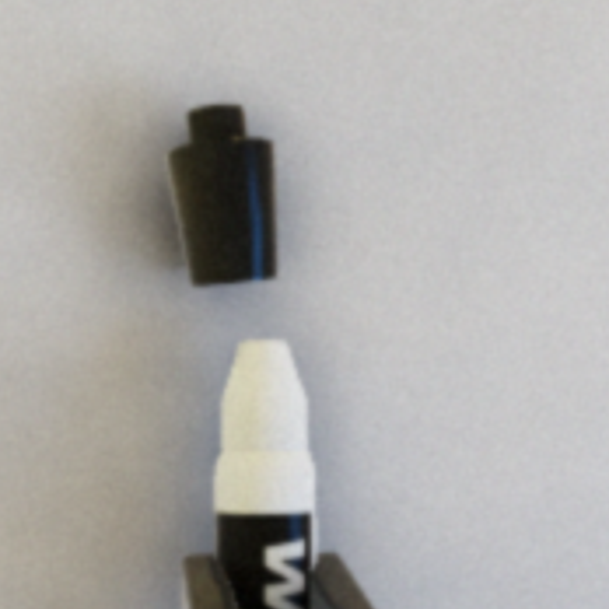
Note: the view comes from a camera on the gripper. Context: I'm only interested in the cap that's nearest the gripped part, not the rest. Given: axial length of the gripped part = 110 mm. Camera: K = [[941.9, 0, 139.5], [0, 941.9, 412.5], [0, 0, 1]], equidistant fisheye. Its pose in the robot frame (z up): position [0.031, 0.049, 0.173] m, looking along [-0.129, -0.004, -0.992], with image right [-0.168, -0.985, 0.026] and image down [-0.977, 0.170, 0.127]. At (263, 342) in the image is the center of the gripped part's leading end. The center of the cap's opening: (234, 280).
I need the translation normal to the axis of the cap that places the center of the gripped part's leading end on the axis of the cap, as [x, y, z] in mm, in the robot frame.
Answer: [0.3, 3.6, -2.7]
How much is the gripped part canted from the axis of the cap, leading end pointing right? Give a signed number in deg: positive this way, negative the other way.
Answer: 5
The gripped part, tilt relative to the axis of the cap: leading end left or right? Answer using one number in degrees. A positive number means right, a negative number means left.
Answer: 5
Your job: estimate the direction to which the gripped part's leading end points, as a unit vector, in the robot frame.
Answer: [0.98, -0.16, -0.15]
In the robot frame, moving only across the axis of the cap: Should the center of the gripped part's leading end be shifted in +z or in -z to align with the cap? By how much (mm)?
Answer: Hard to tell from this view: somewhere between 10.0 mm -z and 10.0 mm +z. I'd look again from closer, or from another side.
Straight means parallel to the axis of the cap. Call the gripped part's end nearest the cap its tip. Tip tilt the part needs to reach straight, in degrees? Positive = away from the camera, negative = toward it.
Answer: -10°
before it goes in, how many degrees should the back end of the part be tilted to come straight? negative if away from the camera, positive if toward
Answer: -10°
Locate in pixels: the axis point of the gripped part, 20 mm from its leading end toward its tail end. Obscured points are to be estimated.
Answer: (264, 459)
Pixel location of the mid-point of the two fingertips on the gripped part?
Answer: (258, 602)
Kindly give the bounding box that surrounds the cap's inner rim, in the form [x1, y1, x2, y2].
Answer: [192, 276, 276, 284]
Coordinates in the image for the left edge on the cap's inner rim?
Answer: (191, 284)
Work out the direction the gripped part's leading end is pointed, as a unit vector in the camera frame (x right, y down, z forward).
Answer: [-0.01, -1.00, 0.02]
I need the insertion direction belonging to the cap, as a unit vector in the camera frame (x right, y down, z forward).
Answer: [-0.11, -0.98, -0.14]
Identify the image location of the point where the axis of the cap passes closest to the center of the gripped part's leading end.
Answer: (240, 343)
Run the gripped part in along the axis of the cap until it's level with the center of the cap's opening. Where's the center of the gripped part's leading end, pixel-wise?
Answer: (256, 278)
